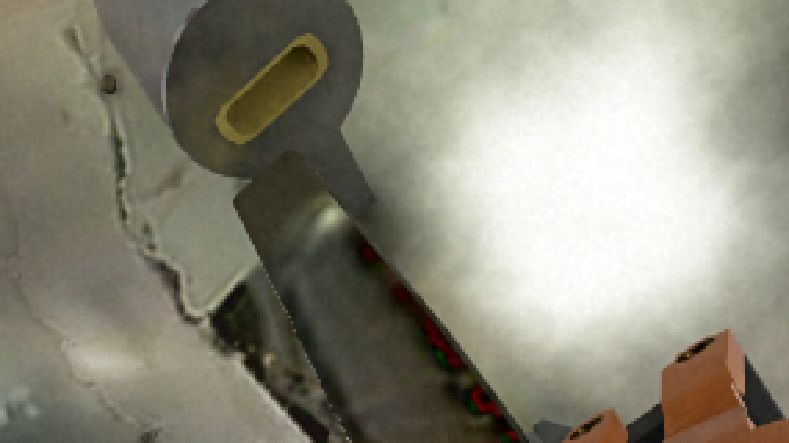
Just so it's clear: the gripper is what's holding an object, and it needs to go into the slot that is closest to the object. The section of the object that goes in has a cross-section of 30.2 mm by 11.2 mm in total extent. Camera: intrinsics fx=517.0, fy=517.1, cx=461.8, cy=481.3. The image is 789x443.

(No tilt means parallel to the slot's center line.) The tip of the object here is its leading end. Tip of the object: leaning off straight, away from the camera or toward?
Away
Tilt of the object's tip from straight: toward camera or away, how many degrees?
Away, 6°
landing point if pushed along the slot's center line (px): [249, 152]
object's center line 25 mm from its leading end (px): [308, 243]
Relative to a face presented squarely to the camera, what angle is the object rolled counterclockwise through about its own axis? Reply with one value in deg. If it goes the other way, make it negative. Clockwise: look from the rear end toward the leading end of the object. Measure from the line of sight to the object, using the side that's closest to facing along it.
10
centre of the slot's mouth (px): [272, 92]
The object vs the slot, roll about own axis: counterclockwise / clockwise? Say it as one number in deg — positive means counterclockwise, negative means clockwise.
0
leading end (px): [269, 182]
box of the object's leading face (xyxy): [231, 147, 306, 215]
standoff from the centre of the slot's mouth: 12 mm
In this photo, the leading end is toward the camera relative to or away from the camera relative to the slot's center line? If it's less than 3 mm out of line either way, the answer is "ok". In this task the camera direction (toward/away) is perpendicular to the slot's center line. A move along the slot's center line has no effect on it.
away
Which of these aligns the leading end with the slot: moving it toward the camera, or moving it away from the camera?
toward
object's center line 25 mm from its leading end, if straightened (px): [312, 246]
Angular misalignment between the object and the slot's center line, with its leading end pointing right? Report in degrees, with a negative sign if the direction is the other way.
1
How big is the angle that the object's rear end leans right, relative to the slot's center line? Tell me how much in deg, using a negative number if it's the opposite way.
-1
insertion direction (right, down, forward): [-0.55, -0.83, 0.03]
